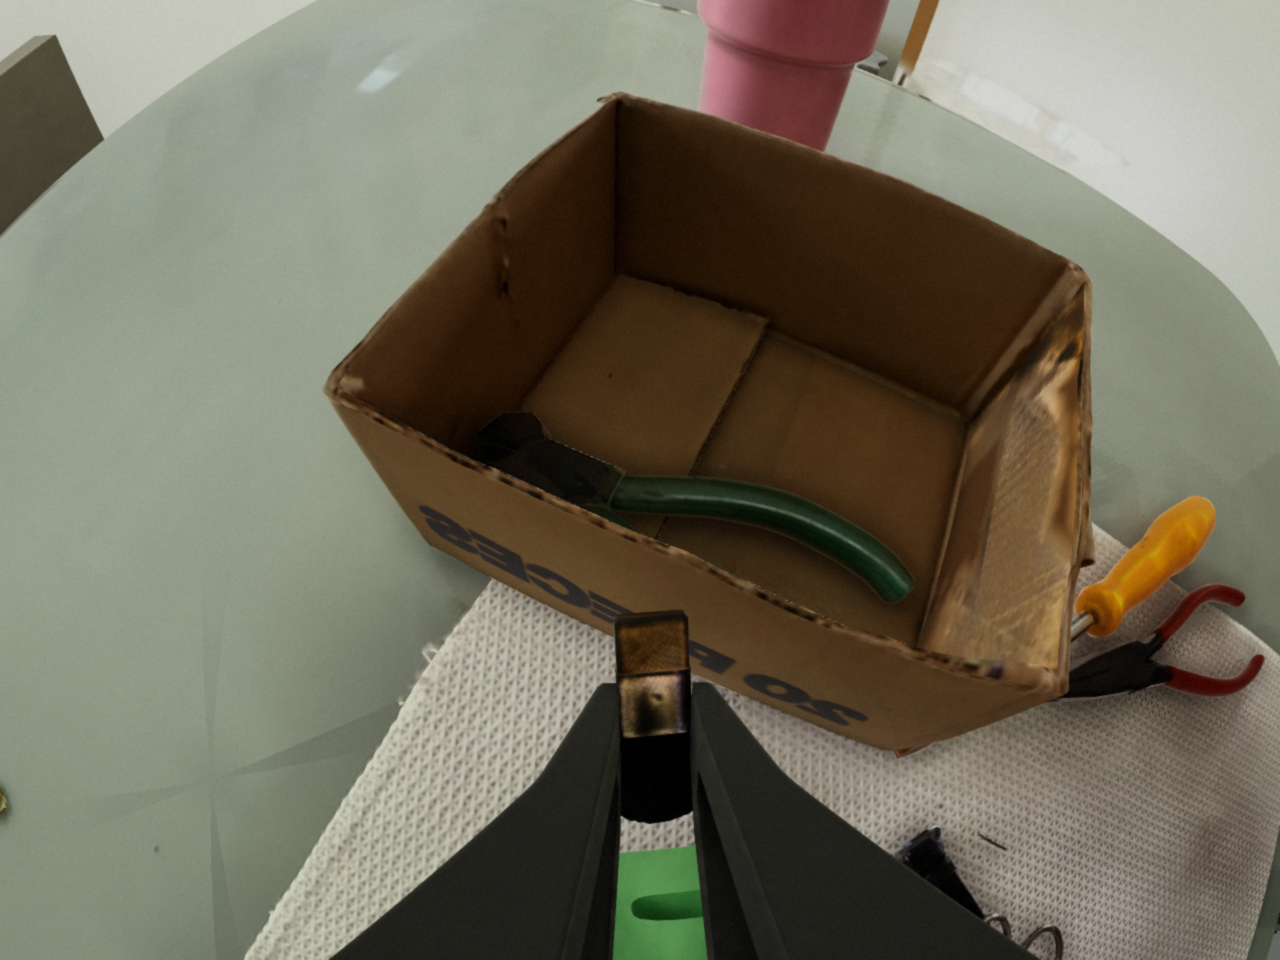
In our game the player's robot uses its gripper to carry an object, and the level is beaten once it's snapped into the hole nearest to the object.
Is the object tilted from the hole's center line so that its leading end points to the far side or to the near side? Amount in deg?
0.4 deg to the far side
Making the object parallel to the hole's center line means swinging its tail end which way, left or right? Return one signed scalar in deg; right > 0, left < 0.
+1.4
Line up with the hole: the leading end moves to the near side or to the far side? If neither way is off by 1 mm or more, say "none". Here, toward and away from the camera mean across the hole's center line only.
far side
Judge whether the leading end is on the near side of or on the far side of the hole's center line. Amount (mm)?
2 mm to the near side
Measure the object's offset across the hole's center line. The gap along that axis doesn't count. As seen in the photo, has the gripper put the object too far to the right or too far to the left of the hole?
It has put it too far to the left.
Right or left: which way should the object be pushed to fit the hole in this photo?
It should be pushed to the right.
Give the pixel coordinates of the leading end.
(659, 817)
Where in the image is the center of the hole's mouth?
(686, 904)
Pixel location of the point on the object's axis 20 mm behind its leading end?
(655, 727)
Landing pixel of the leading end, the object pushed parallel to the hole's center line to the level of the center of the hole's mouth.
(659, 911)
